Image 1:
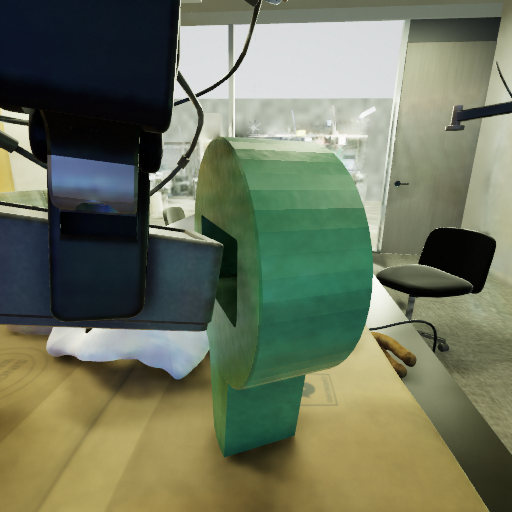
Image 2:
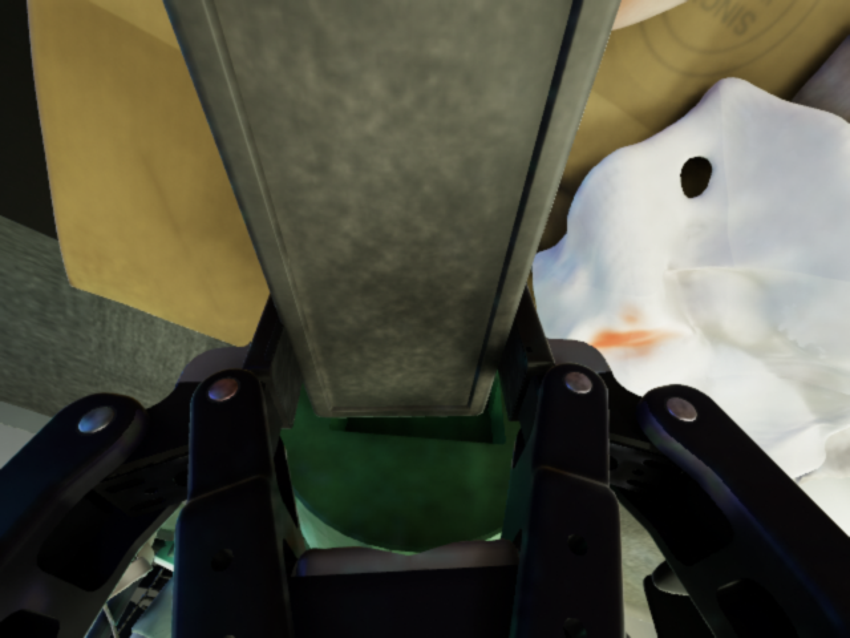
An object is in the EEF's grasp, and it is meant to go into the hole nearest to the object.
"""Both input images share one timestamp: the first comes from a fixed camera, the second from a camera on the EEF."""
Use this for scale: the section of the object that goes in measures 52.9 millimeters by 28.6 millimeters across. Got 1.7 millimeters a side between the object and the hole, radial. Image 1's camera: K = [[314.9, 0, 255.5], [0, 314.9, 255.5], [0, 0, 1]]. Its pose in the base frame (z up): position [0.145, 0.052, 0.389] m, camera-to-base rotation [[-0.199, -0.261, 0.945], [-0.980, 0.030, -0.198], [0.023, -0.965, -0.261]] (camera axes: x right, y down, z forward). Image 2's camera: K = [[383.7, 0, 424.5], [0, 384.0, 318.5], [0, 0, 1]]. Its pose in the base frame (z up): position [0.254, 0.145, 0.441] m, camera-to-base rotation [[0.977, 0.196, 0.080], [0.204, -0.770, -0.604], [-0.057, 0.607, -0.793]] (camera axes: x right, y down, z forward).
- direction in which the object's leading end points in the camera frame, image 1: [0.92, 0.12, 0.38]
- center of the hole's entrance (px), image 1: (216, 263)
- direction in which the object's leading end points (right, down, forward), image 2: [-0.04, 0.65, 0.75]
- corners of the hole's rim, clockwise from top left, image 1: (201, 214), (237, 240), (236, 331), (202, 278)
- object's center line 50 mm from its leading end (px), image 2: (398, 268)
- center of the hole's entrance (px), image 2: (420, 398)

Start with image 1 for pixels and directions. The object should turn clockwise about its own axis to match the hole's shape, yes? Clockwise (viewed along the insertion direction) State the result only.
yes

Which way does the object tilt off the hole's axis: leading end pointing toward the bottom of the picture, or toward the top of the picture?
down

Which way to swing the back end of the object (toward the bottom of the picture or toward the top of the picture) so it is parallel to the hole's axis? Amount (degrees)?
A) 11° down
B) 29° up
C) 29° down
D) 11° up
A
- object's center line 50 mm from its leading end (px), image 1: (49, 255)

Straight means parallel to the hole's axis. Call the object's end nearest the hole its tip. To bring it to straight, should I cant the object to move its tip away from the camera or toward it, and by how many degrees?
Tip toward the camera, 3°
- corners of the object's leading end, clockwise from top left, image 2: (328, 347), (470, 347), (480, 417), (316, 420)

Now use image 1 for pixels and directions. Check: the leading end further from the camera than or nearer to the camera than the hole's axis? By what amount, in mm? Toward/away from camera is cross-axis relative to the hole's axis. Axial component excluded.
nearer, 6 mm
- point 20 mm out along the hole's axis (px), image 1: (165, 267)
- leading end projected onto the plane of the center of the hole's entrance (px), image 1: (220, 270)
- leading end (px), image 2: (400, 380)
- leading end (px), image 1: (202, 272)
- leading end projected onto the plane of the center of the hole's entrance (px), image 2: (400, 394)
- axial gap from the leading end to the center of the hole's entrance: 7 mm
